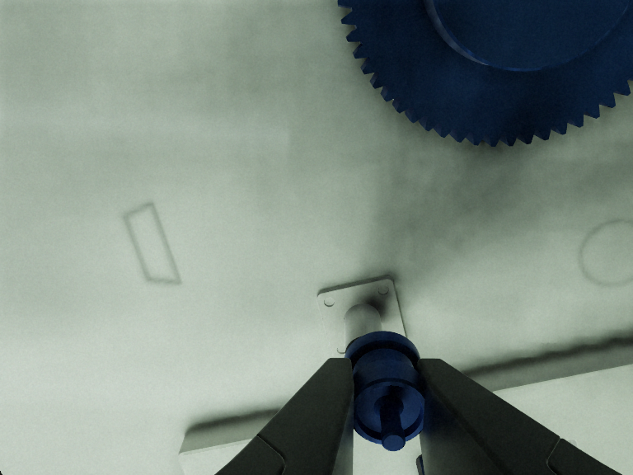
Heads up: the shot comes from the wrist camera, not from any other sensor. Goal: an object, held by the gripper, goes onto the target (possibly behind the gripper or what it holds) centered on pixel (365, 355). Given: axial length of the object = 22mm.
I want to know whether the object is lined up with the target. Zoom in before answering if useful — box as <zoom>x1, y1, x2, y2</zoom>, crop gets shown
<zoom>260, 255, 480, 475</zoom>
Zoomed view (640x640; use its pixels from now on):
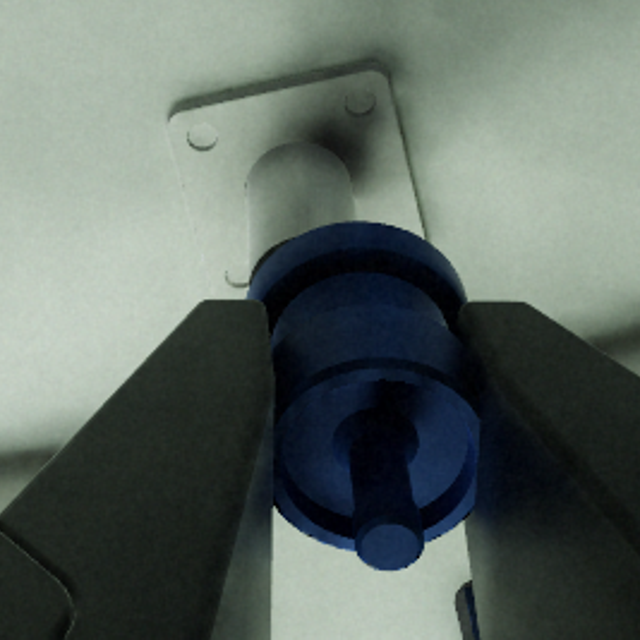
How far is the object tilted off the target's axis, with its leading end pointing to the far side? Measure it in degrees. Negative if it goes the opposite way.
-1.5
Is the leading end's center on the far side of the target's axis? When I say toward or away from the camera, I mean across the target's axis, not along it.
no
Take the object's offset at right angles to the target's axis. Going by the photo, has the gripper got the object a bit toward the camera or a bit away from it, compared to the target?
A bit toward the camera, 1.8 mm.
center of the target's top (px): (309, 293)
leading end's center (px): (354, 315)
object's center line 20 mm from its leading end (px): (383, 516)
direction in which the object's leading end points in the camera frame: [0.02, -0.35, 0.94]
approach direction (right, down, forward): [0.03, -0.33, 0.94]
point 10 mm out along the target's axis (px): (317, 373)
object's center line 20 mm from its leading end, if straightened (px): (382, 508)
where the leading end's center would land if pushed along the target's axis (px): (347, 265)
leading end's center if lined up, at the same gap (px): (314, 343)
